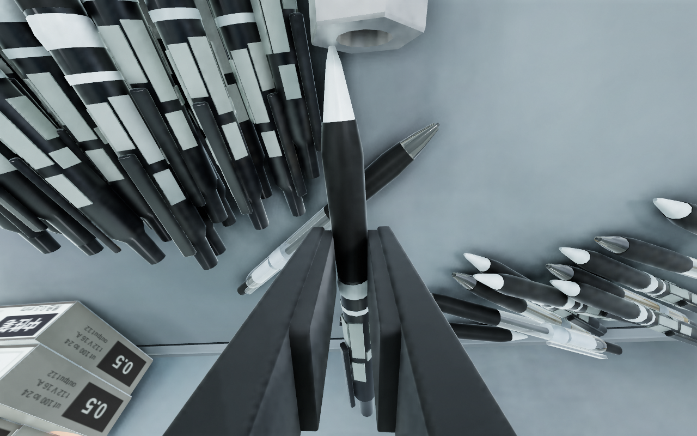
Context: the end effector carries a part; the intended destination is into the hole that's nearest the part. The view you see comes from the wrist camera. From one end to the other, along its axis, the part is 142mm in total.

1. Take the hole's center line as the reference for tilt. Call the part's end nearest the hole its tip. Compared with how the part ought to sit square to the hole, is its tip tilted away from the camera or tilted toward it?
Toward it
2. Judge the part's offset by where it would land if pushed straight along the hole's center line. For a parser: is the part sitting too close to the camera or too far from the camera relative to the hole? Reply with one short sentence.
It is too far from the camera.
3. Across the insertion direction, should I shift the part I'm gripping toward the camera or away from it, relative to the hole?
I should shift it toward the camera.
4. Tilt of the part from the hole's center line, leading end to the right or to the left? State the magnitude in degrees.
Left, 4°
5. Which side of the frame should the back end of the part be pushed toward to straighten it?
Left
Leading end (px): [331, 46]
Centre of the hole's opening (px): [364, 39]
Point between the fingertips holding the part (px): [351, 261]
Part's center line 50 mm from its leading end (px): [350, 243]
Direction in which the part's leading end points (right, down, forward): [-0.09, -0.90, -0.42]
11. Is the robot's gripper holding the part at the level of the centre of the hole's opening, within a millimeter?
Yes
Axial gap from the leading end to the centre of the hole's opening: 0.6 mm
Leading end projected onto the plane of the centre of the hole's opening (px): [331, 43]
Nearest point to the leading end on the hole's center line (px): [364, 42]
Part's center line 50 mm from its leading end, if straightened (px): [339, 246]
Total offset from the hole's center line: 7.3 mm
